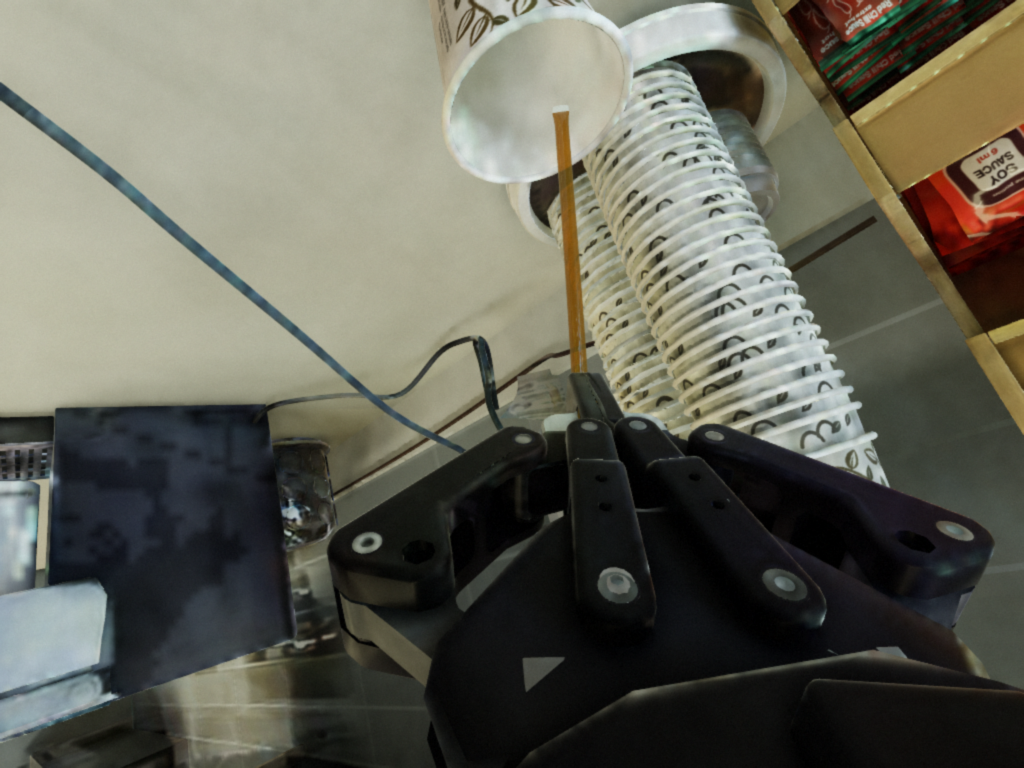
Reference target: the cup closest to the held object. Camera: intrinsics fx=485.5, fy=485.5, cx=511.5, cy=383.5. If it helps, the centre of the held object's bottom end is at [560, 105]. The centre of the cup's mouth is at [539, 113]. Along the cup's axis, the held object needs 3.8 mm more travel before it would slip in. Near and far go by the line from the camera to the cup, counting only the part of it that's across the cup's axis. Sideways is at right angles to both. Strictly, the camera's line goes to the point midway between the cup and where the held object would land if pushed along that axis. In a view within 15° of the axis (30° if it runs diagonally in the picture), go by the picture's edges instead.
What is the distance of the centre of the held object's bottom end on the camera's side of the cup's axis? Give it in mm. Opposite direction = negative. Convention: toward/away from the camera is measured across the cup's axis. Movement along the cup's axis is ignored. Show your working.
Leading end at [560, 105], cup at [539, 113]
Gap along the axis ≈ 3.8 mm
Pushed straight in, it lands at [557, 98]
Its miss has a component of 4.1 px toward the camera
Scale that way ≈ 1.69 px/mm
Offset = 4.1 / 1.69 = 2.4 mm
Answer: 2.4
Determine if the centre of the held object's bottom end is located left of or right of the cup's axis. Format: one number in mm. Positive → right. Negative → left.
9.9
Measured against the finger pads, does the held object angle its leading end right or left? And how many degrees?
0°
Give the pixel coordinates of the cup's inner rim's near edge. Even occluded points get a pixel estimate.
[505, 36]
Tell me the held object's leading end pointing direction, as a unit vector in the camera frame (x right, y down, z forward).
[-0.03, -0.96, 0.28]
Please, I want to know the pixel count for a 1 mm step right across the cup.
2.3
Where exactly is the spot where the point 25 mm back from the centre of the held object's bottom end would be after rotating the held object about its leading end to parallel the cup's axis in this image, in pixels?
[577, 148]
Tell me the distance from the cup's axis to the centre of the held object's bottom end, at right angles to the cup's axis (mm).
10.2 mm
